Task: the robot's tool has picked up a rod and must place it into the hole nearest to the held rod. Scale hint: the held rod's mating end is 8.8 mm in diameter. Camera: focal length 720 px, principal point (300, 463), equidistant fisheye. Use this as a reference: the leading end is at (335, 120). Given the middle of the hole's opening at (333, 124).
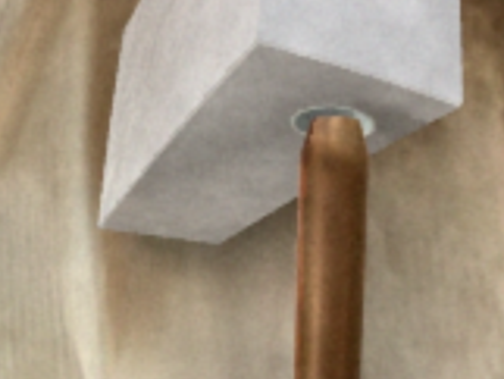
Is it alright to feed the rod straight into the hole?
No. Tilt the rod's tail end 17 degrees toward the viewer, pivoting on its leading end. Shift the rod 7.8 mm away from the viewer. Then guide it straight in.
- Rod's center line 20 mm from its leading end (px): (330, 273)
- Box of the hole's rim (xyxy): [294, 107, 372, 139]
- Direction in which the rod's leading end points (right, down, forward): [0.03, -0.95, -0.32]
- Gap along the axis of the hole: 3.0 mm
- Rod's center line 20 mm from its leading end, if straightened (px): (328, 269)
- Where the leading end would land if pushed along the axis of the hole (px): (336, 99)
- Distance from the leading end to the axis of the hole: 7.8 mm
